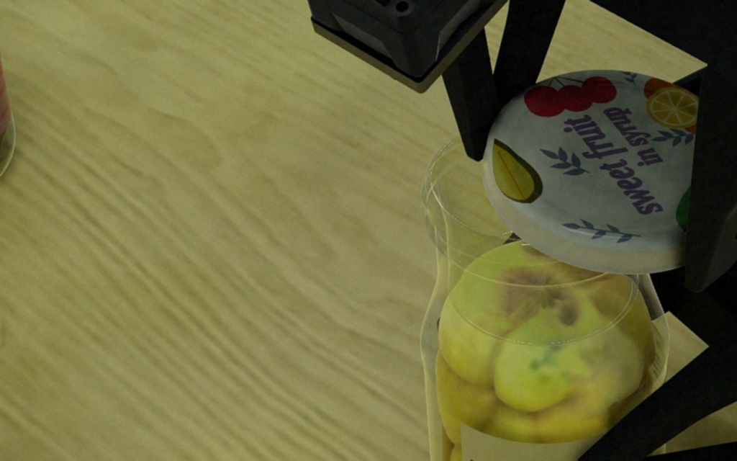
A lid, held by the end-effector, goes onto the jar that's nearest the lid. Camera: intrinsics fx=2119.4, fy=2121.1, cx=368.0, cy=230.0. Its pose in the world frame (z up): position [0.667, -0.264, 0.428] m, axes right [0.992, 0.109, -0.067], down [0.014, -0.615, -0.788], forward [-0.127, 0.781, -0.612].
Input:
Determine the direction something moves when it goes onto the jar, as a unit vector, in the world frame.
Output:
[0.00, 0.00, -1.00]

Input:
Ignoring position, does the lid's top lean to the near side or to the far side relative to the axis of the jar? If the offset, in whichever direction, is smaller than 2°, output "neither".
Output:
near side

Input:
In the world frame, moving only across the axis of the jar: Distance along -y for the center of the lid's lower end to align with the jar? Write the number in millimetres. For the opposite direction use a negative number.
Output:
-13.6

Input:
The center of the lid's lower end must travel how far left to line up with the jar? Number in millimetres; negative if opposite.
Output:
16.7

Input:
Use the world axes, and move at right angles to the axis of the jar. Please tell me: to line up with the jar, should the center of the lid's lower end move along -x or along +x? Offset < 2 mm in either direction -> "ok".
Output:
-x

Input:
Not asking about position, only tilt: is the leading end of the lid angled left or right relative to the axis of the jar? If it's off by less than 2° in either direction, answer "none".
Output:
left

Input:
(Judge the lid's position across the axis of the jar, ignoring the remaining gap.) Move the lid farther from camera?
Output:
Yes

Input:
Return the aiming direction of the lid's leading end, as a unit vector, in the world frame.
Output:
[-0.13, 0.12, -0.98]
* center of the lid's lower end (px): (613,180)
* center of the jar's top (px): (540,173)
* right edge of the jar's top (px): (656,171)
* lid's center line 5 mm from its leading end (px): (616,164)
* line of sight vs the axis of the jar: 54°
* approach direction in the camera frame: [0.07, 0.79, 0.61]
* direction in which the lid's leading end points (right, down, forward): [-0.05, 0.70, 0.71]
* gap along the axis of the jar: 8.2 mm
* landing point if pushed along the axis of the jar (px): (613,209)
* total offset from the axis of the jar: 22.0 mm
